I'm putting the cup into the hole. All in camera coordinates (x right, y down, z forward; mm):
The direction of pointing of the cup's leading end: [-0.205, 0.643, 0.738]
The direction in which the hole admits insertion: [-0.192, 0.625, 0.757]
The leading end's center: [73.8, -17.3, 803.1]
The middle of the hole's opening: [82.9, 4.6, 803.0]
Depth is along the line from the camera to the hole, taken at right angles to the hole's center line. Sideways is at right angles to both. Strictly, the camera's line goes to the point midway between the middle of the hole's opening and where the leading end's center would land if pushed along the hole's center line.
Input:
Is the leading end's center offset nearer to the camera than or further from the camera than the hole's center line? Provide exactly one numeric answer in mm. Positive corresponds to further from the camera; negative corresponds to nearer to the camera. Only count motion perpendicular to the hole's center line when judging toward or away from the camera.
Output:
+12
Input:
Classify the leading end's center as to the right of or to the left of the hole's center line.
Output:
Left
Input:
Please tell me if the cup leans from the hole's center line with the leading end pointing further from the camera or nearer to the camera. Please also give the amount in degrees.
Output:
1.6° nearer
